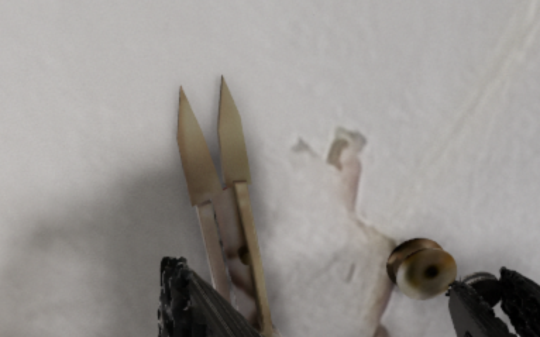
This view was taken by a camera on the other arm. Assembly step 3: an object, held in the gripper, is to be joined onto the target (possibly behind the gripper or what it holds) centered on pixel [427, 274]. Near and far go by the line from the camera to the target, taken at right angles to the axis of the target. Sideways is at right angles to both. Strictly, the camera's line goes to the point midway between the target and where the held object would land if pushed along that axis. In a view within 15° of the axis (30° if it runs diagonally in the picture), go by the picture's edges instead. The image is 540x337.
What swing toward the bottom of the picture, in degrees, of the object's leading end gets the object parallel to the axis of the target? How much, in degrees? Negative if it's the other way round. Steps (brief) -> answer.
Leading end at x=473, y=288
10 mm back along its center line: x=492, y=308
If it were straight, that would be at x=492, y=305
The difference has a component of 2.7 px toward the bottom of the picture
At about 2.92 px/mm, that's 2.7 / 2.92 = 0.9 mm
Its back end leans asin(0.9 / 10) = 5° that way, so its leading end points toward the top of the picture
Final answer: 5

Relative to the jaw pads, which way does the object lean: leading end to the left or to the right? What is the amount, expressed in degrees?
Hard to tell from this view: somewhere between 25° left and 7° right. A closer look or another angle would help.

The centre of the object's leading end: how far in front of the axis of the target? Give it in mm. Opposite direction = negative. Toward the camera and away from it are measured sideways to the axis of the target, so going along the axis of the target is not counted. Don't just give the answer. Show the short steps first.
Leading end at x=473, y=288, target at x=427, y=274
Gap along the axis ≈ 15.5 mm
Pushed straight on, it lands at x=448, y=265
Its miss has a component of 6.1 px away from the viewer
Scale that way ≈ 2.15 px/mm
Offset = 6.1 / 2.15 = 2.8 mm
Final answer: -2.8

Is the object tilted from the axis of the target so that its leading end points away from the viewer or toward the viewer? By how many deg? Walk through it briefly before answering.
If it were straight, the object would be seen about 46° from end-on
It's seen about 55° from end-on
Its back end leans 55 - 46 = 9° away from the viewer, so its leading end points toward the viewer
Final answer: 9° toward
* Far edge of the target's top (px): x=445, y=292
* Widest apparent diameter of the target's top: 62 px
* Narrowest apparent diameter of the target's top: 49 px
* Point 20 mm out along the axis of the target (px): x=458, y=305
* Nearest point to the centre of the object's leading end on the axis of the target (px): x=451, y=298
